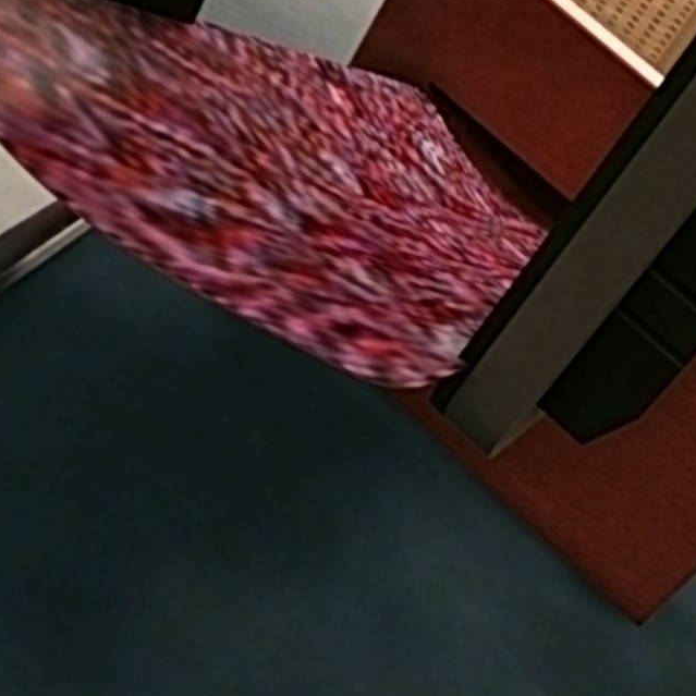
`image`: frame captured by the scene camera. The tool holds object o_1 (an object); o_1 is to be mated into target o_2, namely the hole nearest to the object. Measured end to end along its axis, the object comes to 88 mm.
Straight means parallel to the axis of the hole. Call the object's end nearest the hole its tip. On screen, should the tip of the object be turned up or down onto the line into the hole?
up

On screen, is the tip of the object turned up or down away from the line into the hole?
down

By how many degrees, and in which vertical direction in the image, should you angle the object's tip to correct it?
3° up

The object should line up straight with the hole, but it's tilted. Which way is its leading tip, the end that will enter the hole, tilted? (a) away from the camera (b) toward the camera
a
